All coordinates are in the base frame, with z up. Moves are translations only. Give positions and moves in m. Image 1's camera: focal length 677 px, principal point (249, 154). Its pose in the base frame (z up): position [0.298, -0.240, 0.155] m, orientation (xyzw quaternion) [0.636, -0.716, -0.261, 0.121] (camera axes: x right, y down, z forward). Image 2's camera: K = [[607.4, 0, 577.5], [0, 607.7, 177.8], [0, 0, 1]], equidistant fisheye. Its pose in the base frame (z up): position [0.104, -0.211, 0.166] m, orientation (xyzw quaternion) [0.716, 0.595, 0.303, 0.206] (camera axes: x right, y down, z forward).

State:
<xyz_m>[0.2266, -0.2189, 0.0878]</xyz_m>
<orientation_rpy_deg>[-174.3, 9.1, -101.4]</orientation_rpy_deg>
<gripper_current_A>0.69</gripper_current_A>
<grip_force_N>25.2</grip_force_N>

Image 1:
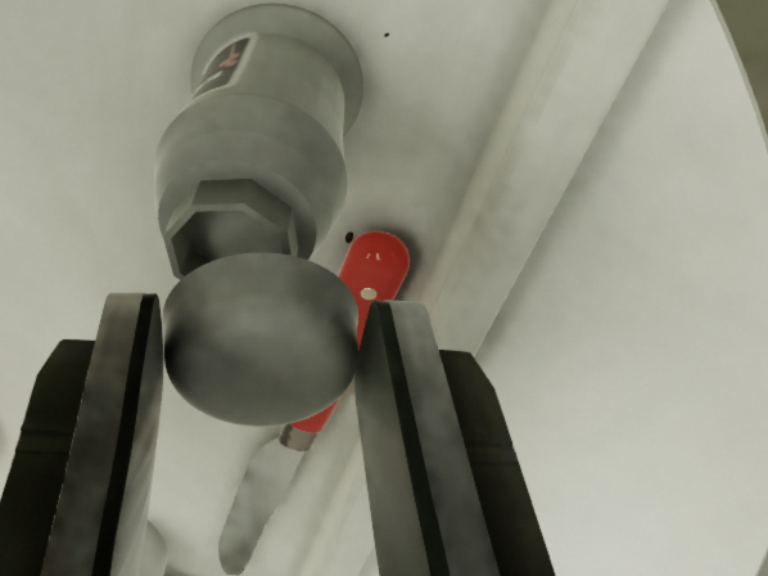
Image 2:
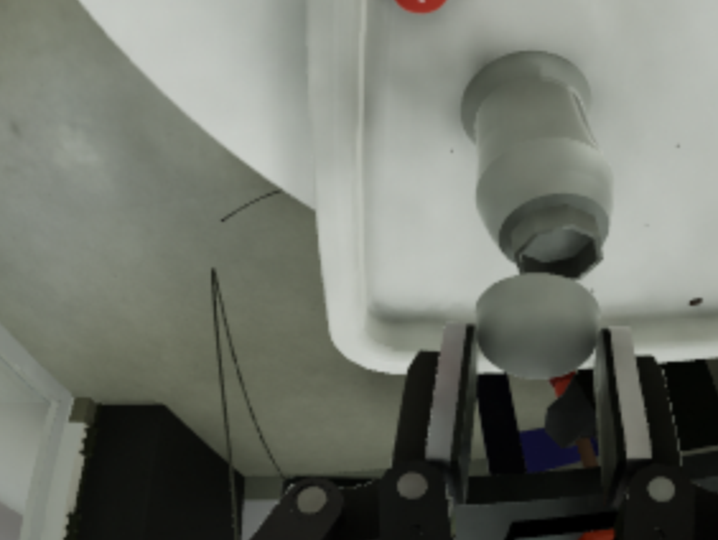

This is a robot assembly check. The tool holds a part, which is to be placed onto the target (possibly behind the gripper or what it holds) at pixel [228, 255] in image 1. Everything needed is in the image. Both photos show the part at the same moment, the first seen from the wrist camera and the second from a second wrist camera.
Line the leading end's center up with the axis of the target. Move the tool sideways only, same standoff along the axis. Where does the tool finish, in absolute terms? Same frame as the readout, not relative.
[0.2262, -0.2106, 0.0878]

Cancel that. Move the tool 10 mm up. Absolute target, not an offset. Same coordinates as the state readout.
[0.2266, -0.2189, 0.0978]
